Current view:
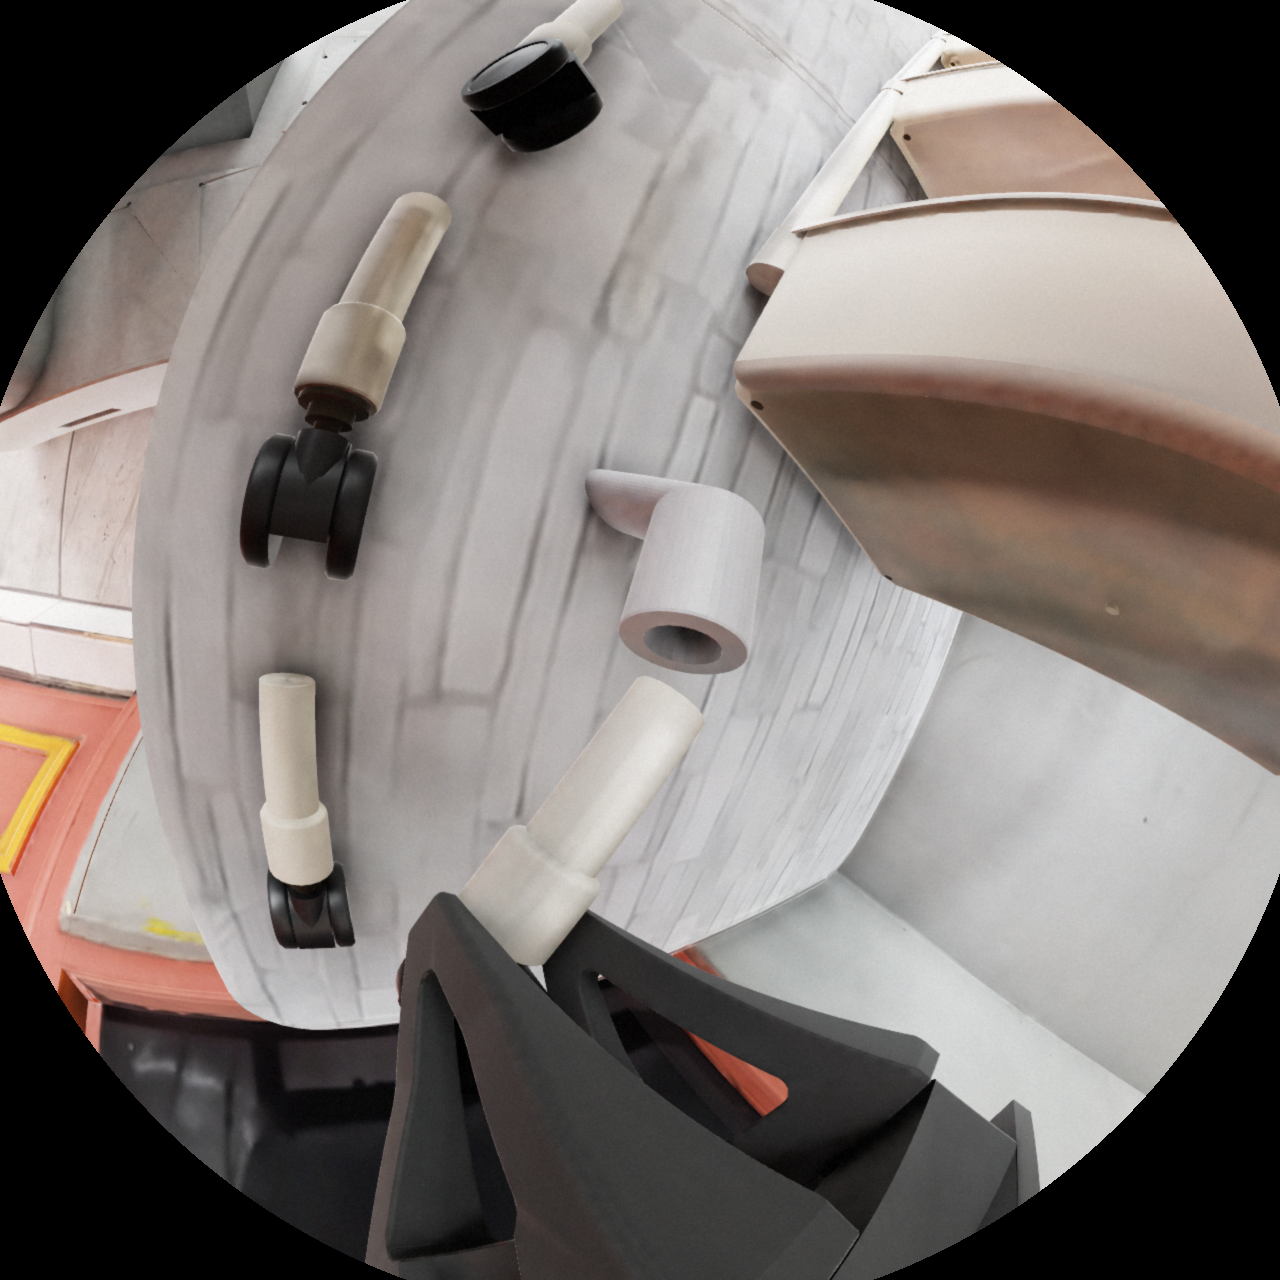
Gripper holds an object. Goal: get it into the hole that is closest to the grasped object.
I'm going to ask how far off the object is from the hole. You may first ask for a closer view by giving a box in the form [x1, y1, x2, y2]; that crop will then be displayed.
[390, 580, 860, 1050]
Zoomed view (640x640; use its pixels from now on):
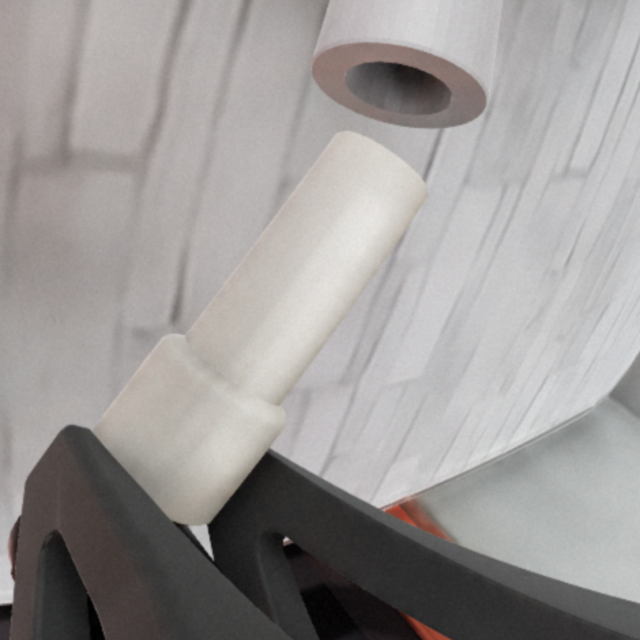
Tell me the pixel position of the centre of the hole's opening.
[398, 90]
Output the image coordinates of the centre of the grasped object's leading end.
[383, 163]
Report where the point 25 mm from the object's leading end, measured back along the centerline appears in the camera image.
[279, 308]
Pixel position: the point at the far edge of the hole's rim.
[393, 112]
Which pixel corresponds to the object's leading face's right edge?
[430, 194]
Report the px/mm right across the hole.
6.7
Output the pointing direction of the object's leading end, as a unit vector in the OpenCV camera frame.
[0.57, -0.76, 0.31]
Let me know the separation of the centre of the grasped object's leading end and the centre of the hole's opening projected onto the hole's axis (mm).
11.7 mm
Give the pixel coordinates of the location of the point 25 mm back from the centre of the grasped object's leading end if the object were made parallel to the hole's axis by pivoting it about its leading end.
[342, 336]
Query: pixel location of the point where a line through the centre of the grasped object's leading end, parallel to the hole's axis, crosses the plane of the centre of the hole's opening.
[400, 91]
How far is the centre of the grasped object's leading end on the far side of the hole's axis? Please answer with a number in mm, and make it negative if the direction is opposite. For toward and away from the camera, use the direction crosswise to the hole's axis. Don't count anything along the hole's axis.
0.1
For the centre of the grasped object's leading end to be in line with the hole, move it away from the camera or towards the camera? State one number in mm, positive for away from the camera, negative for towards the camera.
-0.1
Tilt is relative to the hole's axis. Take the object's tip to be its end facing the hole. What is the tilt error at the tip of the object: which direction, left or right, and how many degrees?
Right, 21°
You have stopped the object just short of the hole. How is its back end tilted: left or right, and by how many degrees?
Left, 21°
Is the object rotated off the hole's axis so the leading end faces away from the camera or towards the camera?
towards
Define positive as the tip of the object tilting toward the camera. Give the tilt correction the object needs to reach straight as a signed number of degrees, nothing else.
-4
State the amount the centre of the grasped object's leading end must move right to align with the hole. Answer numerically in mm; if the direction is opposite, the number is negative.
-0.3
